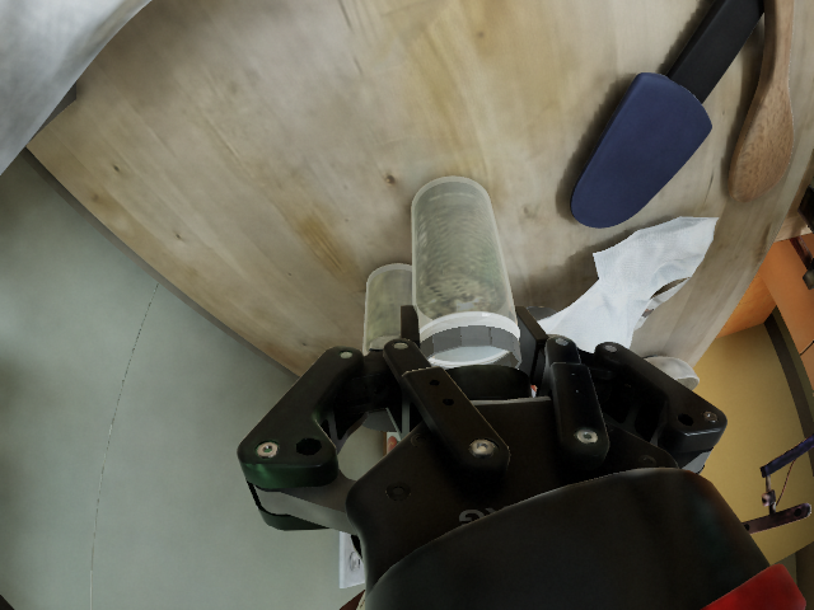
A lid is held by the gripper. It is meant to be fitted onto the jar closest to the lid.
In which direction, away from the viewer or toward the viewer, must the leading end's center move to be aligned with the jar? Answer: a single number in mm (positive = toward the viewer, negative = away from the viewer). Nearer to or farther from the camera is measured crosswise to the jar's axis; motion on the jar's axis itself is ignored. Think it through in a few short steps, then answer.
Leading end at (470, 390), jar at (469, 369)
Gap along the axis ≈ 8.2 mm
Pushed straight on, it lands at (468, 372)
Its miss has a component of 3.4 px away from the viewer
Scale that way ≈ 0.94 px/mm
Offset = 3.4 / 0.94 = 3.6 mm
=> 3.6

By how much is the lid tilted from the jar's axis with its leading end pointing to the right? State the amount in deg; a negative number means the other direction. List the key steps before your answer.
Leading end at (470, 390)
10 mm back along its center line: (472, 413)
If it were straight, that would be at (472, 413)
The difference has a component of 0.0 px to the left
At about 2.45 px/mm, that's 0.0 / 2.45 = 0.0 mm
Its back end leans asin(0.0 / 10) = 0° that way
=> 0
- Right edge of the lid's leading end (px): (530, 383)
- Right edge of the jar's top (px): (521, 362)
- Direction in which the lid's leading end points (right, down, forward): [-0.01, -0.81, 0.58]
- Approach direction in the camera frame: [-0.02, -0.82, 0.57]
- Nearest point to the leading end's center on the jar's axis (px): (471, 387)
